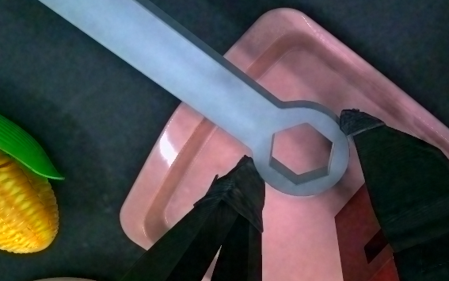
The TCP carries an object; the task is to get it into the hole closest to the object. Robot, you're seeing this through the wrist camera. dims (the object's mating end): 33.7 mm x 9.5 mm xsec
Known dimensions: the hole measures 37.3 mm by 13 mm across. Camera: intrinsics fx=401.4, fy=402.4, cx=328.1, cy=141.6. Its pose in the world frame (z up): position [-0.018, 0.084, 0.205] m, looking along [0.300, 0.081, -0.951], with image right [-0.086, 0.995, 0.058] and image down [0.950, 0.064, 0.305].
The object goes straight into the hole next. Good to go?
Not yet. Roll the object 6 deg counterclockwise, as seen from its rear end. Shift the object 2.2 mm down in the image and 4.3 mm closer to the camera. Then guide it straight in.
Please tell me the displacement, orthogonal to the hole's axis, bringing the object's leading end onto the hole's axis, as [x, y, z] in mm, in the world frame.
[0.8, -0.5, 4.7]
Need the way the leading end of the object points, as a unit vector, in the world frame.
[0.56, 0.83, -0.02]
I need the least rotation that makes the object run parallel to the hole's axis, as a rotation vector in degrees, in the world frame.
[1, 0, 0]
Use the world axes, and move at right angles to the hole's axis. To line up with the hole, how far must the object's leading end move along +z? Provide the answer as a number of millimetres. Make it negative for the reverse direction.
4.7
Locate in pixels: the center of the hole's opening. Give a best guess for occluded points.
(395, 224)
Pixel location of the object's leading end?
(338, 176)
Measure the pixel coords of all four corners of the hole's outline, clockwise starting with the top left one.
(421, 184), (430, 198), (368, 264), (363, 247)
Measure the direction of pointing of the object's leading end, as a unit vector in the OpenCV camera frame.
[0.77, 0.58, 0.25]
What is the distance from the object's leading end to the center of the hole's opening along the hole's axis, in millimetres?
30.7 mm
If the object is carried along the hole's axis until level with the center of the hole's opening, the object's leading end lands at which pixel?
(394, 217)
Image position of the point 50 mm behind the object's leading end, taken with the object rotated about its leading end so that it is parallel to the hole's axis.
(236, 100)
